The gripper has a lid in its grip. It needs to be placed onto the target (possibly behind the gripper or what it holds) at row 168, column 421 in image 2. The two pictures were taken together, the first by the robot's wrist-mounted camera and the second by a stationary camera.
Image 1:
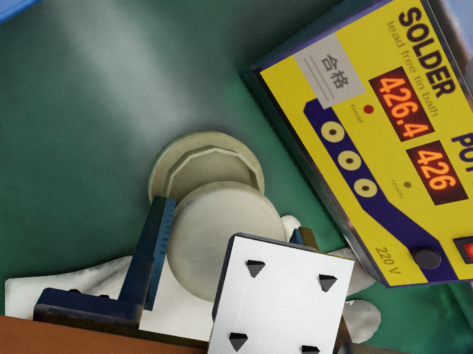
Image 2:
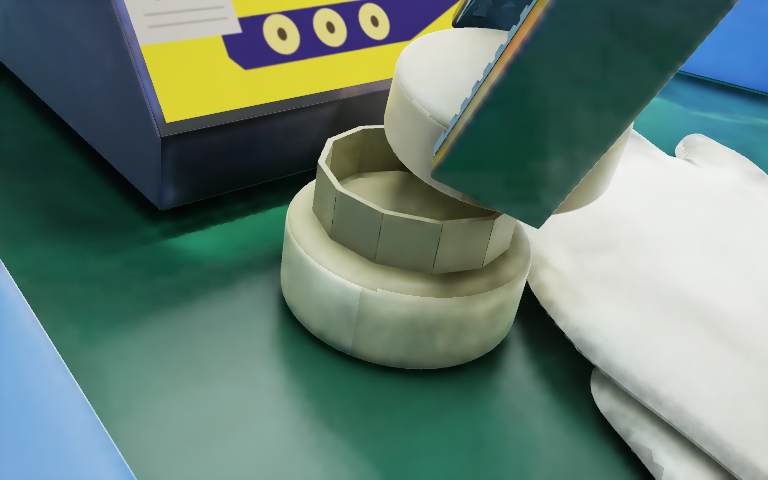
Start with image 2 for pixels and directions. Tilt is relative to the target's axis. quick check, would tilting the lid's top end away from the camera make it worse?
no

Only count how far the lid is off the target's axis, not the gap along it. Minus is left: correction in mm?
-15 mm

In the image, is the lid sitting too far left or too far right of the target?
Right

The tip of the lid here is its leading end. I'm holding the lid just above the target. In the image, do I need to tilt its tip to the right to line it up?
Yes

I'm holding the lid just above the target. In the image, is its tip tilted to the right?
No

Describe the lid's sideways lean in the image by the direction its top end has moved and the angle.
Right, 2.8°

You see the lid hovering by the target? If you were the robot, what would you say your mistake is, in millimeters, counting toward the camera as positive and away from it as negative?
-8 mm

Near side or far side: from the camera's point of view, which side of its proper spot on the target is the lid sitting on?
Far side

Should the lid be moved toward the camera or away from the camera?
toward the camera
